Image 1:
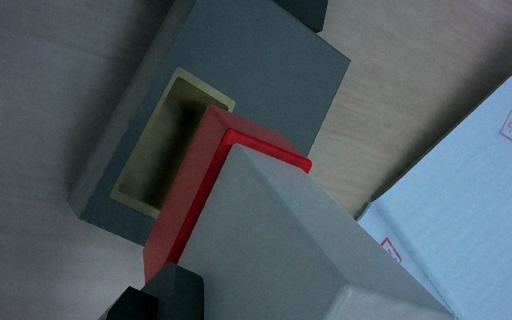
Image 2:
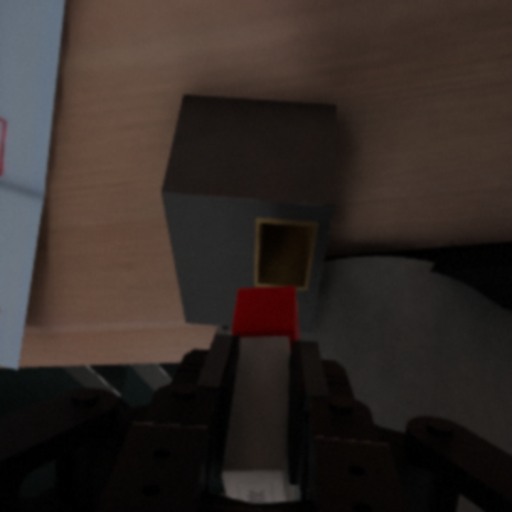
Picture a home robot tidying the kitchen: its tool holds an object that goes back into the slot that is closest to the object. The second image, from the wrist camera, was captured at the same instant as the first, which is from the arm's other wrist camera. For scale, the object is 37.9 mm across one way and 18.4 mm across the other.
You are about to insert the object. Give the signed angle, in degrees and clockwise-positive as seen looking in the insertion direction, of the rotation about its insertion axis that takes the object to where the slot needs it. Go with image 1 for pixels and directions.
+8°
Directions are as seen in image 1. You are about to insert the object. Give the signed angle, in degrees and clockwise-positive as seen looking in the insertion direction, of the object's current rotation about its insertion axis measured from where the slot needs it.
-8°
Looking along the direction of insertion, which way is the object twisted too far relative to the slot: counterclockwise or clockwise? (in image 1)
counterclockwise
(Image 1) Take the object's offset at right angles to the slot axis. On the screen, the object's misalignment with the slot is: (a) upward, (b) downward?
(b) downward
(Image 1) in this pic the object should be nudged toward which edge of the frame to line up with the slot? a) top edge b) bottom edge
a
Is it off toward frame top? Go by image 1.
No
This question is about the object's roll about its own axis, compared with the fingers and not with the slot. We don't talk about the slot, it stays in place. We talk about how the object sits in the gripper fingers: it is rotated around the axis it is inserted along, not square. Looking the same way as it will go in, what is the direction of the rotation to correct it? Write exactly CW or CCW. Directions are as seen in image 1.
CW
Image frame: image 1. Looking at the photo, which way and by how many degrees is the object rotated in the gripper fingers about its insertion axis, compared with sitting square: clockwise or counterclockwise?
counterclockwise, 9°
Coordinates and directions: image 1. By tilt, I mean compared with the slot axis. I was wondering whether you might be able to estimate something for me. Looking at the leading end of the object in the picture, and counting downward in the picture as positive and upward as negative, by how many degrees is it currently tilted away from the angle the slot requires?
-18°
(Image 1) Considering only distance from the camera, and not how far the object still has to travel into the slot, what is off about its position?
It is too close to the camera
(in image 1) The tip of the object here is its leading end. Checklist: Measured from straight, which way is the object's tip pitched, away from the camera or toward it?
The tip is pitched 7° away from the camera.
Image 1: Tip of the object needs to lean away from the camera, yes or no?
No
